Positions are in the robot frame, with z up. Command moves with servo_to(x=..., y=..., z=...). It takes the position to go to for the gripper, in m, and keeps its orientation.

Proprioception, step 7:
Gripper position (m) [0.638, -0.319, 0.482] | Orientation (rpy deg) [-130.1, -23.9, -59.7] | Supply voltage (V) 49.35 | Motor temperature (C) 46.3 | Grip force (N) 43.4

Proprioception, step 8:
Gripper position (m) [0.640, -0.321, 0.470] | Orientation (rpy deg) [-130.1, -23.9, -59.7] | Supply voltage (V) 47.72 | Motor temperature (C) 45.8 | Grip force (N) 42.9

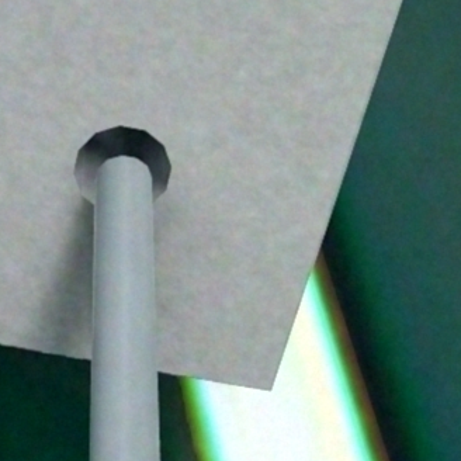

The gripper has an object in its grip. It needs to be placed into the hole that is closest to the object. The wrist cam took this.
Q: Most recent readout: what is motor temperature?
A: 45.8 C
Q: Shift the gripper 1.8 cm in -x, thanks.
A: servo_to(x=0.622, y=-0.321, z=0.470)
